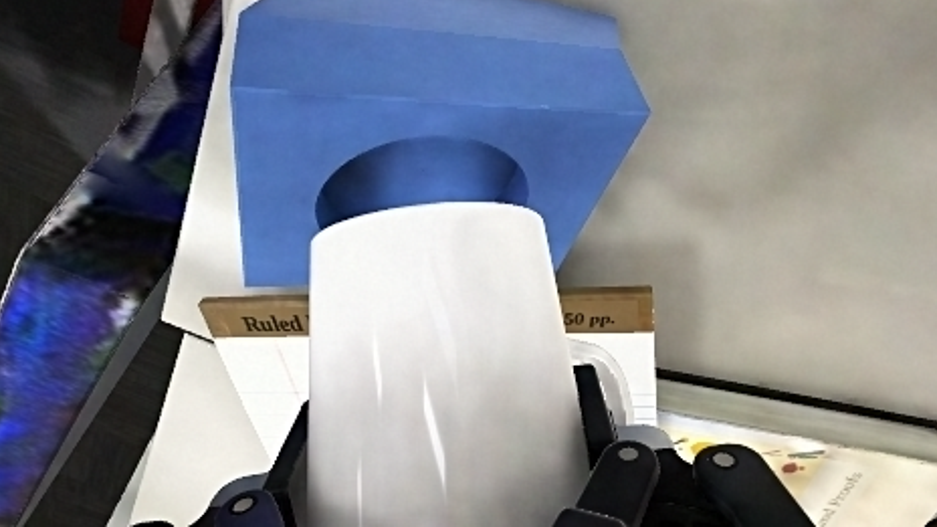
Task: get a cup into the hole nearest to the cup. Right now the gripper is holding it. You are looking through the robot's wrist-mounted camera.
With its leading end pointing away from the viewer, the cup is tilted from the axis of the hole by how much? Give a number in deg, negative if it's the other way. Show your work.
If it were straight, the cup would be seen about 56° from end-on
It's seen about 77° from end-on
Its rear end leans 77 - 56 = 21° away from the viewer, so its leading end points toward the viewer
Answer: -21
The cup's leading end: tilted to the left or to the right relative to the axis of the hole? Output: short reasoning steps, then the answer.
Leading end at [429, 234]
50 mm back along its center line: [446, 420]
If it were straight, that would be at [453, 408]
The difference has a component of 9.0 px to the left
At about 4.06 px/mm, that's 9.0 / 4.06 = 2.2 mm
Its rear end leans asin(2.2 / 50) = 3° that way, so its leading end points to the right
Answer: right
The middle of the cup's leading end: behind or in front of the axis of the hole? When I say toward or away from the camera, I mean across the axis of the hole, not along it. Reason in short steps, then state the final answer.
Leading end at [429, 234], hole at [425, 208]
Gap along the axis ≈ 21.1 mm
Pushed straight in, it lands at [421, 177]
Its miss has a component of 30.7 px toward the viewer
Scale that way ≈ 1.92 px/mm
Offset = 30.7 / 1.92 = 16.0 mm
Answer: in front
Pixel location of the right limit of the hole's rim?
[528, 193]
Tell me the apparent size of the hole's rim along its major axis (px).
214 px
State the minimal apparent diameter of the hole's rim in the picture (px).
126 px
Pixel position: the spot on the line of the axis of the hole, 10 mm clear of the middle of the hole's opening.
[428, 233]
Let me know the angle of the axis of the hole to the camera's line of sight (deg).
54°
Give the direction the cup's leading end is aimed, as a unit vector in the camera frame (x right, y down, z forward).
[-0.13, -0.94, 0.32]
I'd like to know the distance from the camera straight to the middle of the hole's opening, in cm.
20.6 cm
